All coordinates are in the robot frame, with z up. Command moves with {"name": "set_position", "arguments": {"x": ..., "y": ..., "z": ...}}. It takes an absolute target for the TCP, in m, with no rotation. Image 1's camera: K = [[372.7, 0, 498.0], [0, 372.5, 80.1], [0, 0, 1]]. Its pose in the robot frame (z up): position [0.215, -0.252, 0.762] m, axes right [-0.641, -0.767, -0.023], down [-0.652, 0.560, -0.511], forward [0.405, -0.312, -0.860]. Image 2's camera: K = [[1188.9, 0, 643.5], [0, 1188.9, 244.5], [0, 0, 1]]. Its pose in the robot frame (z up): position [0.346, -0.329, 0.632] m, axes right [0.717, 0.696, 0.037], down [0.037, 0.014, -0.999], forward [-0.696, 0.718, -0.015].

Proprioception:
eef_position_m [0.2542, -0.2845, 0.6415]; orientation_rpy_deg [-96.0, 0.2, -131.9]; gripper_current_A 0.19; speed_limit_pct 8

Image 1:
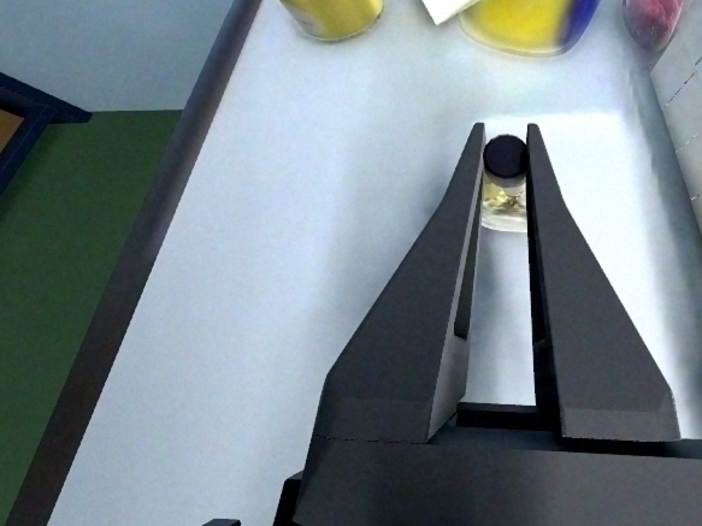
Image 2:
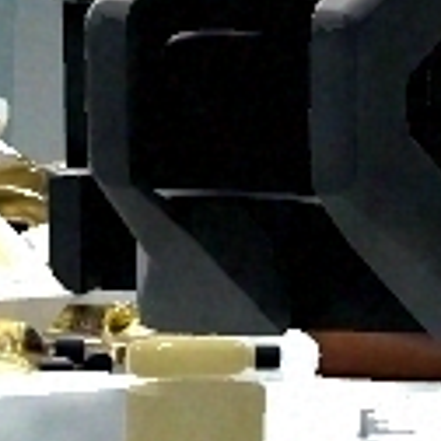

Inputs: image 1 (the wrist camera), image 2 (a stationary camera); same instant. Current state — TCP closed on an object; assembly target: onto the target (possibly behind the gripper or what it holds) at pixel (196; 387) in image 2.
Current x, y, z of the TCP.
[0.2542, -0.2845, 0.6415]
